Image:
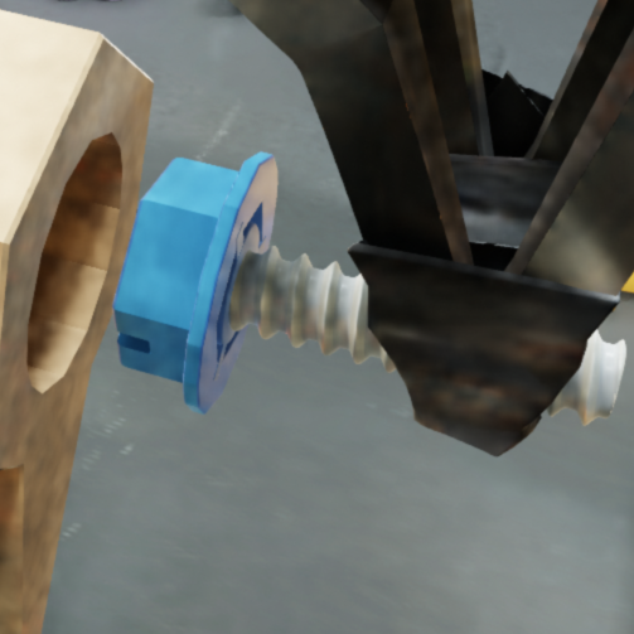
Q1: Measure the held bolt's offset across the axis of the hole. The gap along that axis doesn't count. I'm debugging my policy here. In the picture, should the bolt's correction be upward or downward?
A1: Downward

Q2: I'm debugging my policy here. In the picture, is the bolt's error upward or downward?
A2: Upward

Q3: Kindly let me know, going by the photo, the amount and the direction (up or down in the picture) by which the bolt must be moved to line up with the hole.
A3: Down, 3 mm

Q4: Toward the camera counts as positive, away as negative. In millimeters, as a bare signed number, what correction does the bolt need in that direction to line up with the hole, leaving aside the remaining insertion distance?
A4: -1
